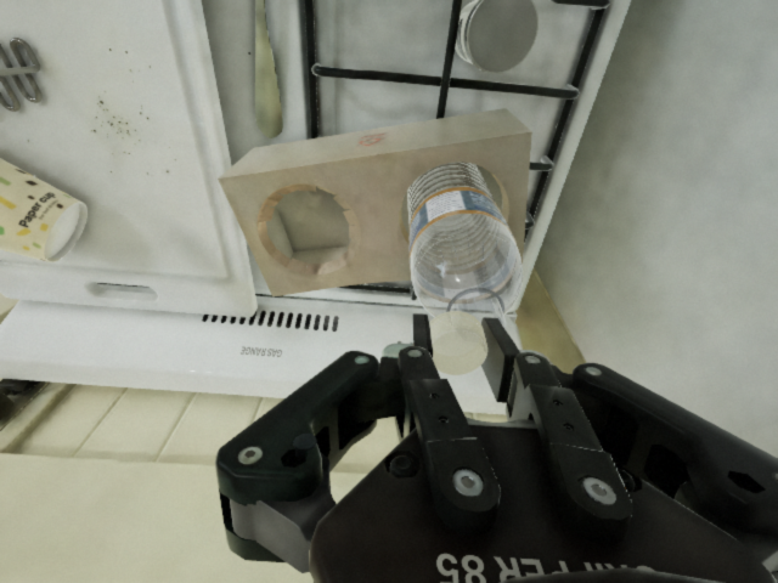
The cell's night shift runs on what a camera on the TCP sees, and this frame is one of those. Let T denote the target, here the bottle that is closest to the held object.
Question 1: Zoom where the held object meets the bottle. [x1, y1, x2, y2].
[360, 230, 540, 410]
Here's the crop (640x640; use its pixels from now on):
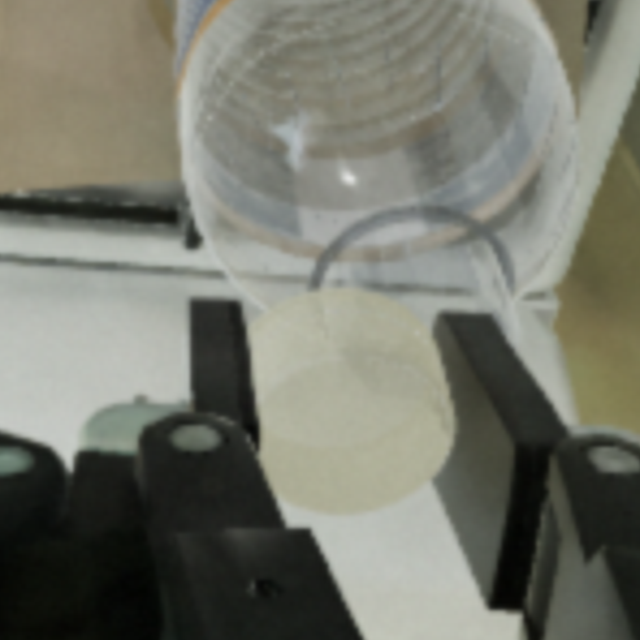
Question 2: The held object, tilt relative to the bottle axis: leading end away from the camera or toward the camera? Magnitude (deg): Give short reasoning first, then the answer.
If it were straight, the held object would be seen about 44° from end-on
It's seen about 37° from end-on
Its tail end leans 44 - 37 = 7° toward the camera, so its leading end points away from the camera
Answer: away, 7°
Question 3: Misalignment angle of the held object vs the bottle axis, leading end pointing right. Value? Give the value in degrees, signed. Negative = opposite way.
-2
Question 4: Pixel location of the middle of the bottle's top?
(424, 343)
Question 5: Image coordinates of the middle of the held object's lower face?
(334, 375)
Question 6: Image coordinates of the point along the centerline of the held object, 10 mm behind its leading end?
(343, 422)
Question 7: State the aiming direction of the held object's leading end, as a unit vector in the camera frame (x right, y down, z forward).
[0.04, -0.49, 0.87]
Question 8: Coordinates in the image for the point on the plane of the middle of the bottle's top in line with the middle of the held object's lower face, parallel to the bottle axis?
(331, 356)
